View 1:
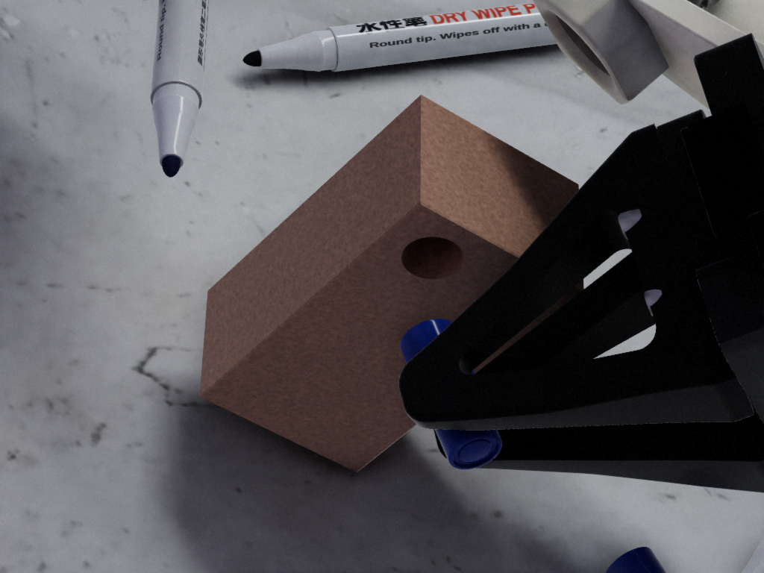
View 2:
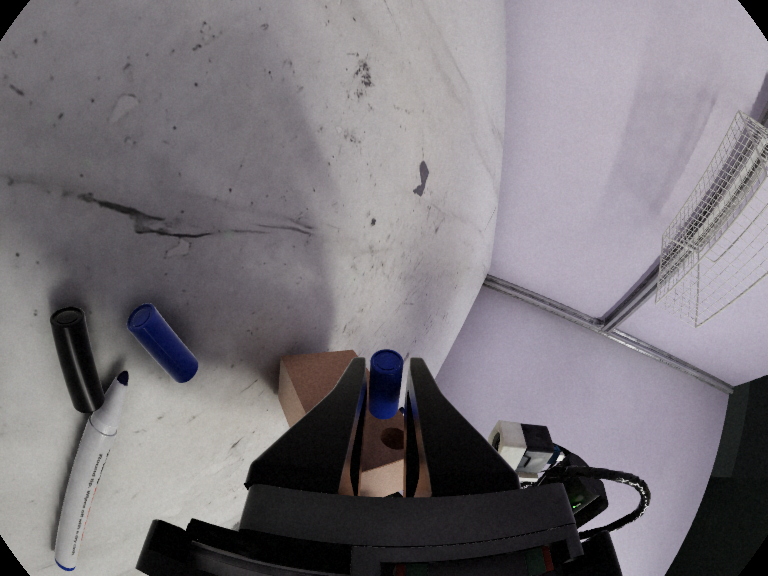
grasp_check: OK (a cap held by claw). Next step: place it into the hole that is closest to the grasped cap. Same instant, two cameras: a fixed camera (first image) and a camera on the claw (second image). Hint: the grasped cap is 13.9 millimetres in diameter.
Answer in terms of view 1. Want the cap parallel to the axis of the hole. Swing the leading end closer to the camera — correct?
No
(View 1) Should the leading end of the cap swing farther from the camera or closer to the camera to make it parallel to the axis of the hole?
Farther
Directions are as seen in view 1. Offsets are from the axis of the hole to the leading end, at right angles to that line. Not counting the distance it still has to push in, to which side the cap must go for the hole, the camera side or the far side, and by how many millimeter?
To the camera side, 10.5 mm.
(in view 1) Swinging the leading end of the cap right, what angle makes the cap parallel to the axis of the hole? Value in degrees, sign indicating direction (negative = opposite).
19
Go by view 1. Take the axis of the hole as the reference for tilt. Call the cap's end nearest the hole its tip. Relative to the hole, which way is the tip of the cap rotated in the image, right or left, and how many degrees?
Left, 19 degrees
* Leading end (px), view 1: x=428, y=337
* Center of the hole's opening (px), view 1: x=432, y=258
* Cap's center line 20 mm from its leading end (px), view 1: x=455, y=404
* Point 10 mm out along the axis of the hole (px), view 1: x=432, y=290
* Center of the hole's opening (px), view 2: x=394, y=438
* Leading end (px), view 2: x=383, y=406
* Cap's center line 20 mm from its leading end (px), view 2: x=385, y=382
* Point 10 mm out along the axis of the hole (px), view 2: x=400, y=424
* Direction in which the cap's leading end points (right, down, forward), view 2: [-0.04, 0.80, 0.60]
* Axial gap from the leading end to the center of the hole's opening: 15.4 mm
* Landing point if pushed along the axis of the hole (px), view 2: x=376, y=428
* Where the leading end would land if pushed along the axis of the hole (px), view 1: x=428, y=288
